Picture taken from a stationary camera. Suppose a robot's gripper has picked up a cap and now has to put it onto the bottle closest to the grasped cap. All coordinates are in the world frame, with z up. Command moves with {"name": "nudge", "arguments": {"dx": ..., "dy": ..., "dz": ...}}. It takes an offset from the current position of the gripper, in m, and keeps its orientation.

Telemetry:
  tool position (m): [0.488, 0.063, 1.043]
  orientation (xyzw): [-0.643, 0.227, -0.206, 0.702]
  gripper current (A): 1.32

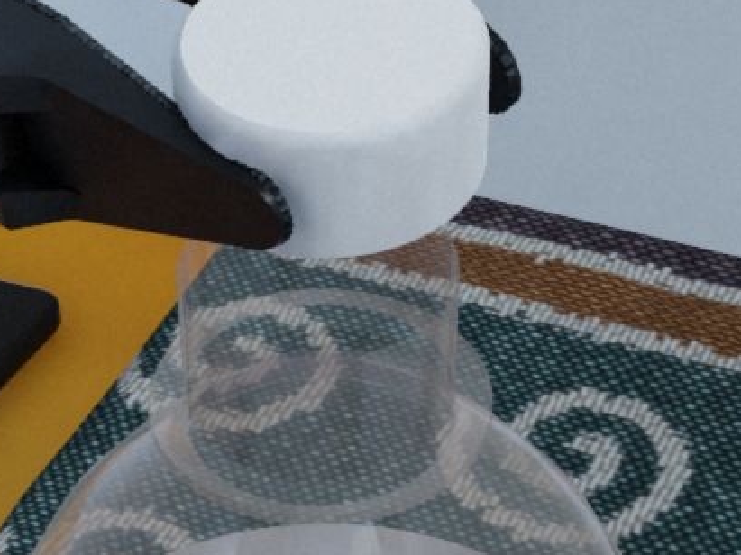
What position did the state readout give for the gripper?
[0.488, 0.063, 1.043]
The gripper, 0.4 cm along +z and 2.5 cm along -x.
{"name": "nudge", "arguments": {"dx": -0.025, "dy": 0.000, "dz": 0.004}}
